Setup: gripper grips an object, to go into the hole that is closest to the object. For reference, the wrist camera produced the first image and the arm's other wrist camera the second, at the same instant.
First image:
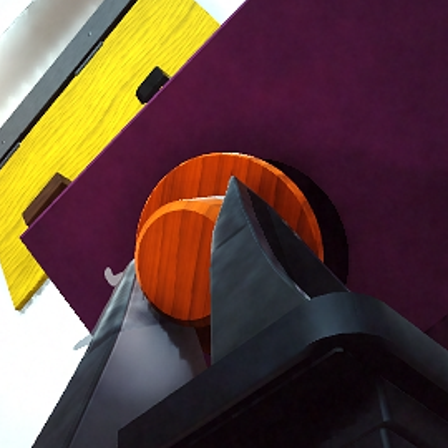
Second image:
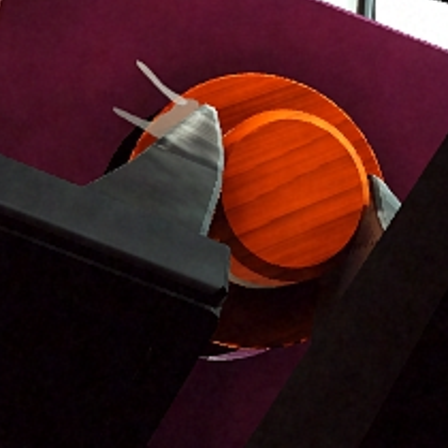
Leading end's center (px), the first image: (229, 254)
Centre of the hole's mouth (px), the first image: (253, 256)
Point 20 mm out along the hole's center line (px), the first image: (210, 268)
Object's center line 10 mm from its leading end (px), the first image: (202, 260)
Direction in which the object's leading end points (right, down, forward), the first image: [0.46, -0.06, 0.89]
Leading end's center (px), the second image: (254, 210)
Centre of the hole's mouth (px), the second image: (224, 224)
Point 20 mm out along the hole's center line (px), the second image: (276, 215)
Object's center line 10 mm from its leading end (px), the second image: (278, 199)
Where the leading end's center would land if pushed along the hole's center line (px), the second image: (229, 215)
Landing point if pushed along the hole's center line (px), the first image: (249, 248)
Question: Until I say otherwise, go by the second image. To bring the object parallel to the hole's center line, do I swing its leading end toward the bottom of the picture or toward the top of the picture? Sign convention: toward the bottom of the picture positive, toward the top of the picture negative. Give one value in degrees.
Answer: -4.2
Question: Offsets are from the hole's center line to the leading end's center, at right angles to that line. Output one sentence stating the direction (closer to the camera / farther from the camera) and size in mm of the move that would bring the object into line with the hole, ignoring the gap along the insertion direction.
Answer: Move it 1.0 mm closer to the camera.
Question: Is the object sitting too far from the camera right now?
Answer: Yes
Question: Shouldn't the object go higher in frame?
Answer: No
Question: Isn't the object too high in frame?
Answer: Yes
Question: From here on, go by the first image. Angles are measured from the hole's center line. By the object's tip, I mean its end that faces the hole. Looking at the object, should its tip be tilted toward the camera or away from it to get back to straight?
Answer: away
